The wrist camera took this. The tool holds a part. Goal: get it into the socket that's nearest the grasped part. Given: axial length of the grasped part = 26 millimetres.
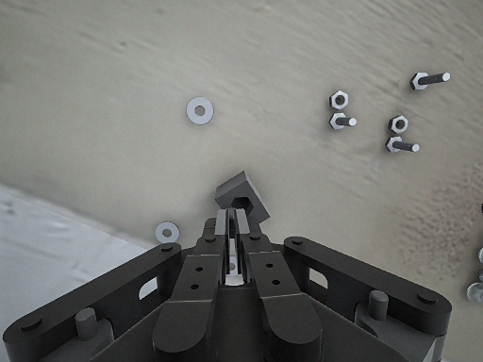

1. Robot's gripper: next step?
Shift the part 7 mm right and 3 mm closer to the camera. Then guide it straight in.
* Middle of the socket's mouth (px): (241, 207)
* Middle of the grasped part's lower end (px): (231, 216)
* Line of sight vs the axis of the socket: 20°
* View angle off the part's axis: 23°
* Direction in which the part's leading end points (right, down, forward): [-0.06, -0.26, 0.96]
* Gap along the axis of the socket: 8 mm
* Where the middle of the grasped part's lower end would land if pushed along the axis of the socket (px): (231, 212)
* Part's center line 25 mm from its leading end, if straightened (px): (231, 232)
